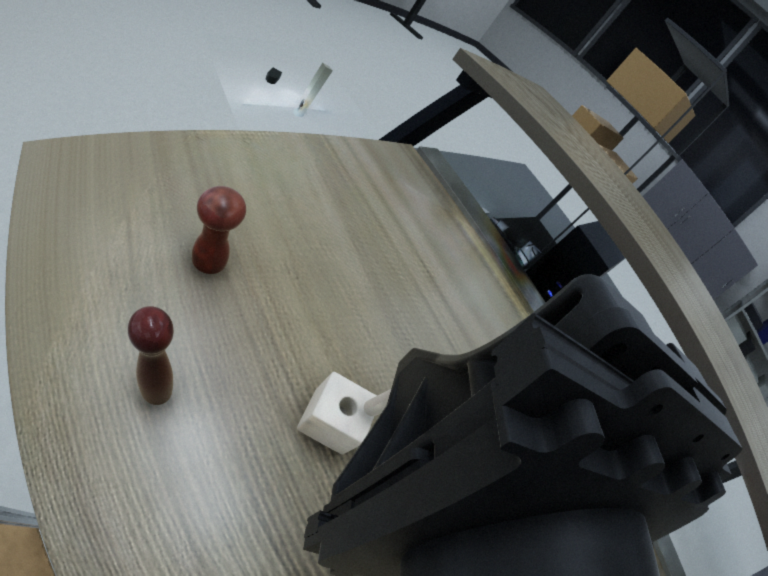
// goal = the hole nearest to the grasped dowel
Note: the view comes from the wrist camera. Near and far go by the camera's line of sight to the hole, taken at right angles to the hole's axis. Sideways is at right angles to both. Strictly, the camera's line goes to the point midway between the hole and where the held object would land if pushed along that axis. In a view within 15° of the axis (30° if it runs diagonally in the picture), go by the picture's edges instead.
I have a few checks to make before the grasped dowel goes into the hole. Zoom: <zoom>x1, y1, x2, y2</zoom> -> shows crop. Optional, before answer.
<zoom>310, 360, 410, 460</zoom>
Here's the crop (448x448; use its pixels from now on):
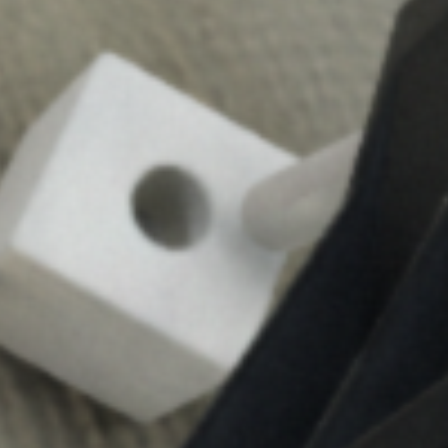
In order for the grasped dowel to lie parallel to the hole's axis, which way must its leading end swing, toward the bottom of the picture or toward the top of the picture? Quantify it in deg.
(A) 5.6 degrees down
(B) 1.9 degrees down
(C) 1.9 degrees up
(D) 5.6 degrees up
A
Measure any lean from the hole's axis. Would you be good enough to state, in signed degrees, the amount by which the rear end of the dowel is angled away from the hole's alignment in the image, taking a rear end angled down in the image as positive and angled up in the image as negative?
+5.6°
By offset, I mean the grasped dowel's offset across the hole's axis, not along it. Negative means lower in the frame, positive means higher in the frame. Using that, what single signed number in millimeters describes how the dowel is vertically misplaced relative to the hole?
-8 mm
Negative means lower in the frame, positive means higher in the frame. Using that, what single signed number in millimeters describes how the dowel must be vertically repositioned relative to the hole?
+8 mm
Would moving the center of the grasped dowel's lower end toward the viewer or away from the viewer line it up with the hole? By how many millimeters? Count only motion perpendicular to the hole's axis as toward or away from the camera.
toward, 8 mm
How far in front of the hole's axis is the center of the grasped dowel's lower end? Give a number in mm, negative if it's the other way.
-8
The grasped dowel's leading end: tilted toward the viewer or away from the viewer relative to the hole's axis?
away
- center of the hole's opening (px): (174, 206)
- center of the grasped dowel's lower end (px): (274, 215)
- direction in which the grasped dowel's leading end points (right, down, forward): [-0.48, 0.45, 0.75]
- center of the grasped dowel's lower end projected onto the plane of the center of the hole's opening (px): (262, 223)
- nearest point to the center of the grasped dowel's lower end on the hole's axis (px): (184, 198)
